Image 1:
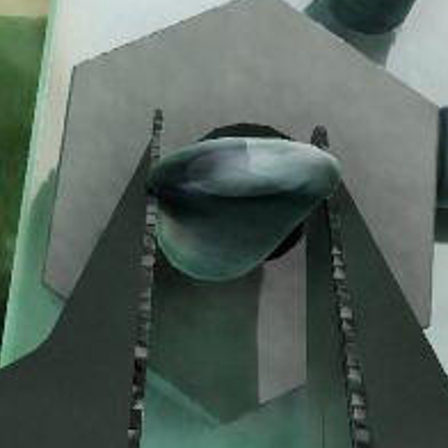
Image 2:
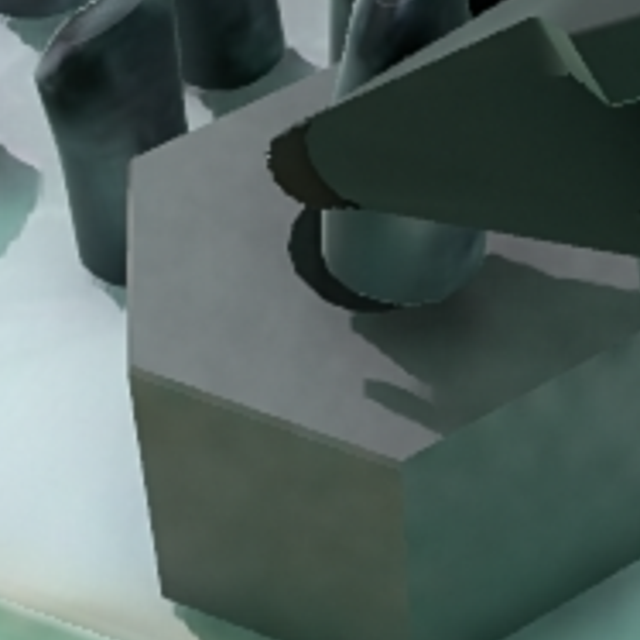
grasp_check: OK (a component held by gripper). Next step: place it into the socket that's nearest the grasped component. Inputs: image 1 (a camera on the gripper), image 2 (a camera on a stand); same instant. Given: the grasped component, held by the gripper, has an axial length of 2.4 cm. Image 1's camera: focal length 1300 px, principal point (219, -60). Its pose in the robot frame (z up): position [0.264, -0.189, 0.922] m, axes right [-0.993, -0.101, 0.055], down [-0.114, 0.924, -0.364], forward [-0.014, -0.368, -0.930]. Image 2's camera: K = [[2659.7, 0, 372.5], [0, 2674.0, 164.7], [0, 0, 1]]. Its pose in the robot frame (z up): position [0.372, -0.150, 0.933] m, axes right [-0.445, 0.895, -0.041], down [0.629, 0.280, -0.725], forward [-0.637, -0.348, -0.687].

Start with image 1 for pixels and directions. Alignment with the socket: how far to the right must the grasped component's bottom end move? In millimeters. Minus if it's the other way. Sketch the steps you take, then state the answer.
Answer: Leading end at (214, 218), socket at (246, 191)
Gap along the axis ≈ 2.7 mm
Pushed straight in, it lands at (213, 223)
Its miss has a component of 33.7 px to the left
Scale that way ≈ 10.81 px/mm
Offset = 33.7 / 10.81 = 3.1 mm
Answer: 3.1
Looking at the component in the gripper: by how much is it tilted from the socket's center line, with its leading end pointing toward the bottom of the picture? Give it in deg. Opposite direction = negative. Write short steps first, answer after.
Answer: Leading end at (214, 218)
20 mm back along its center line: (241, 183)
If it were straight, that would be at (228, 174)
The difference has a component of 8.7 px toward the bottom of the picture
At about 13.21 px/mm, that's 8.7 / 13.21 = 0.7 mm
Its rear end leans asin(0.7 / 20) = 2° that way, so its leading end points toward the top of the picture
Answer: -2
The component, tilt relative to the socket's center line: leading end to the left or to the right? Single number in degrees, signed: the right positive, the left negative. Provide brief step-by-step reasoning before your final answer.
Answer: Leading end at (214, 218)
20 mm back along its center line: (241, 183)
If it were straight, that would be at (228, 174)
The difference has a component of 12.7 px to the right
At about 13.21 px/mm, that's 12.7 / 13.21 = 1.0 mm
Its rear end leans asin(1.0 / 20) = 3° that way, so its leading end points to the left
Answer: -3
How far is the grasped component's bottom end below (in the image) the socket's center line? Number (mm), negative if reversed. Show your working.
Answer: Leading end at (214, 218), socket at (246, 191)
Gap along the axis ≈ 2.7 mm
Pushed straight in, it lands at (213, 223)
Its miss has a component of 32.2 px toward the bottom of the picture
Scale that way ≈ 10.9 px/mm
Offset = 32.2 / 10.9 = 3.0 mm
Answer: 3.0
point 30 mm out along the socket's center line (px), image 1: (278, 113)
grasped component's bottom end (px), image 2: (404, 252)
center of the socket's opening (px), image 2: (381, 239)
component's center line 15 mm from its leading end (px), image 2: (407, 81)
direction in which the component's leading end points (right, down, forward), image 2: [-0.01, 0.75, 0.66]
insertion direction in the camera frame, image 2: [0.04, 0.73, 0.69]
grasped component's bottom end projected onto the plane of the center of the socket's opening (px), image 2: (405, 279)
